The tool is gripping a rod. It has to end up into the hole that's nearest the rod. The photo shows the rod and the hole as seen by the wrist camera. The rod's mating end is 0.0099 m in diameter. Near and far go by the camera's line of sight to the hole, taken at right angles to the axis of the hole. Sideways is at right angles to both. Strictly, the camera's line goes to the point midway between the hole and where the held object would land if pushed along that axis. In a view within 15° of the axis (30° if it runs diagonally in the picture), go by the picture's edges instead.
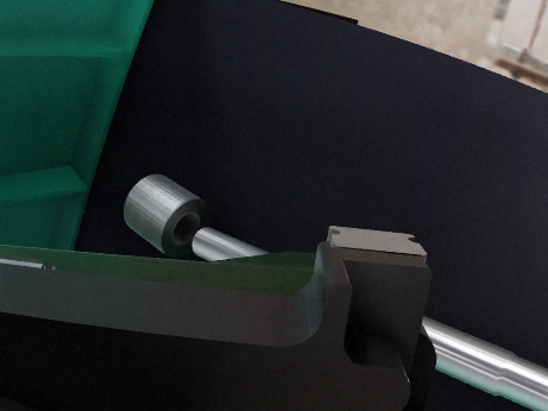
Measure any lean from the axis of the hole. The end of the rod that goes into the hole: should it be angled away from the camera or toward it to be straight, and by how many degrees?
Toward the camera, 12°
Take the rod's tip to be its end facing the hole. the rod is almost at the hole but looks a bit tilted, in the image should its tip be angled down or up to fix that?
its tip should be angled up.
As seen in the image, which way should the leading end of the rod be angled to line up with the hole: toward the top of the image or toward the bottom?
top
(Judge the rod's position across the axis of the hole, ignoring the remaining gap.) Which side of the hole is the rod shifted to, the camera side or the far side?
The far side, 2 mm.
